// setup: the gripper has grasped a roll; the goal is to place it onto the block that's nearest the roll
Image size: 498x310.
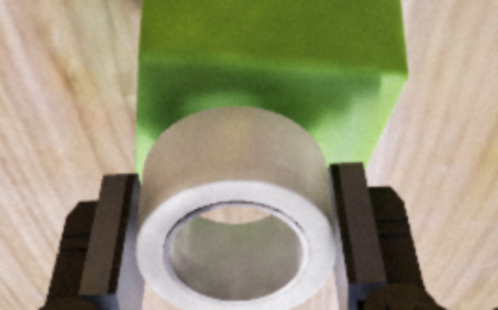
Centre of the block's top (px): (258, 139)
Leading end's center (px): (235, 178)
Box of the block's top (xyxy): [133, 57, 412, 202]
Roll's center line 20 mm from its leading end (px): (236, 245)
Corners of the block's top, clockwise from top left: (137, 57), (412, 77), (353, 202), (133, 189)
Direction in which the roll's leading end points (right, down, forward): [-0.01, -0.66, 0.75]
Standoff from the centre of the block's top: 1.17 cm
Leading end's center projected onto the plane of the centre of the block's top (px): (235, 132)

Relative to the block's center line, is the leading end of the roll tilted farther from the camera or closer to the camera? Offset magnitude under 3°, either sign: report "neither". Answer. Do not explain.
Farther

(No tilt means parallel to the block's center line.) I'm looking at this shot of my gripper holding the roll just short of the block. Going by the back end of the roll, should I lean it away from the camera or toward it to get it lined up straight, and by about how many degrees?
Away from the camera, 20°

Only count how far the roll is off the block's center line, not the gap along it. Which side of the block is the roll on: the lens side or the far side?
the lens side
